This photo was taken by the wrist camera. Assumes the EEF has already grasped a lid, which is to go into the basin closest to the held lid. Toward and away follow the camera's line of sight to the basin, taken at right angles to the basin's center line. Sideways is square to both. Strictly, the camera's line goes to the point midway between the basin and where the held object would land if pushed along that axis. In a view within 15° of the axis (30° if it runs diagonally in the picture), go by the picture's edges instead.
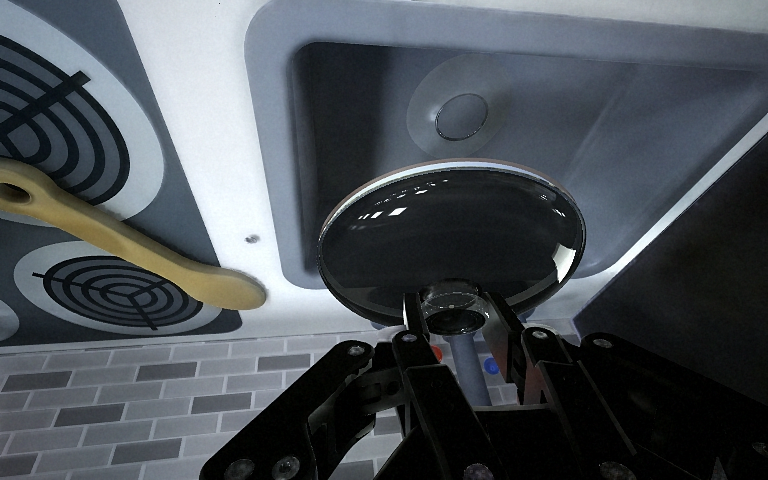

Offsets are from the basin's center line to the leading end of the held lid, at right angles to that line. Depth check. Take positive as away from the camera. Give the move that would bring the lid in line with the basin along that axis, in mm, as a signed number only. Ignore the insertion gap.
+19
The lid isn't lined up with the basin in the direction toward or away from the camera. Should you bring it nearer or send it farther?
Farther
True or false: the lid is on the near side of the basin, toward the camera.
True
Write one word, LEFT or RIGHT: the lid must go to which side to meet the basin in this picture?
RIGHT
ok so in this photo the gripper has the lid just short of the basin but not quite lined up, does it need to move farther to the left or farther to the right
farther to the right
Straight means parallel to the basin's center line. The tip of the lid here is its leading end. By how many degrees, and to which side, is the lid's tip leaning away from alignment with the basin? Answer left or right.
7 degrees, right
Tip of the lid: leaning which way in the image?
Right
